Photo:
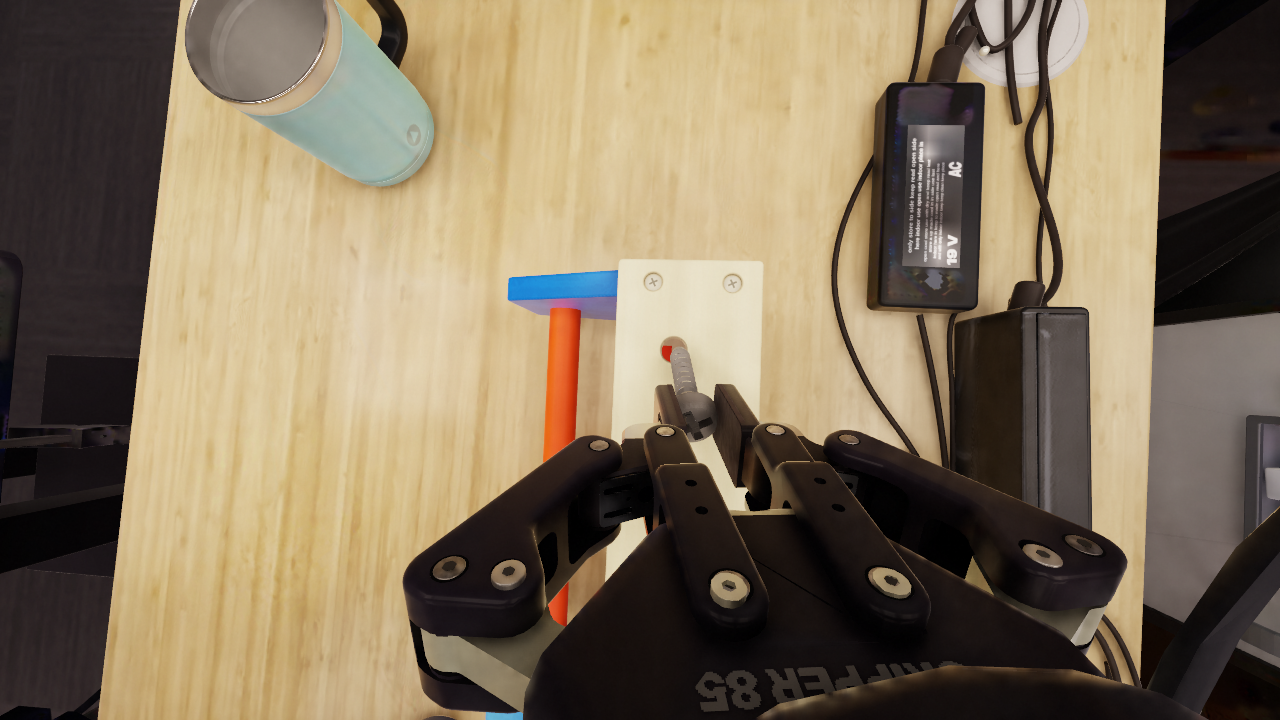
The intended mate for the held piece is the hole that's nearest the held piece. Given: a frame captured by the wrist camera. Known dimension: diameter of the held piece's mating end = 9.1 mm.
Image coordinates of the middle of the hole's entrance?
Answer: [673, 349]
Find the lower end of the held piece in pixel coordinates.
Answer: [678, 351]
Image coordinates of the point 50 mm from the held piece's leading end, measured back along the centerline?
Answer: [693, 426]
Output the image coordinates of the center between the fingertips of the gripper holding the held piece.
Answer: [690, 407]
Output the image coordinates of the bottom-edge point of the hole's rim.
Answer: [673, 362]
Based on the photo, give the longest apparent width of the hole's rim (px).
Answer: 26 px
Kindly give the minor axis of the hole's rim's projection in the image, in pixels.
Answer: 25 px
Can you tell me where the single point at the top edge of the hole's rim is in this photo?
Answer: [673, 336]
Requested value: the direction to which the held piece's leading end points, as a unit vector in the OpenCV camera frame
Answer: [-0.03, -0.56, 0.82]
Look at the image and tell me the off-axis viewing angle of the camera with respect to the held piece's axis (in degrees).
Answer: 34.0°
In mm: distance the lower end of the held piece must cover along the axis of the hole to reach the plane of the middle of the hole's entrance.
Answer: Hard to tell from nearly end-on: roughly 0 to 18 mm. A side view would settle it.
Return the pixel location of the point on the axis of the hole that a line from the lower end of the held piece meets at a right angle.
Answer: [673, 348]
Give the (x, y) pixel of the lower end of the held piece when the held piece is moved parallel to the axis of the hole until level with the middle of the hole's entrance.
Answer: [679, 352]
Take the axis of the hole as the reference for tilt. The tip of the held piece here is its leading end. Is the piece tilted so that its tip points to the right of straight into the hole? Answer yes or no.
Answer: no
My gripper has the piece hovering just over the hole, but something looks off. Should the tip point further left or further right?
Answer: Further right.
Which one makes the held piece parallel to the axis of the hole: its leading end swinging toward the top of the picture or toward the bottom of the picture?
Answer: Down
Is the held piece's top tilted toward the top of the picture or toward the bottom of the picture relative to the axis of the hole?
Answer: Down
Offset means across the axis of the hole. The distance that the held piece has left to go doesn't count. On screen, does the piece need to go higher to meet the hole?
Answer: Yes
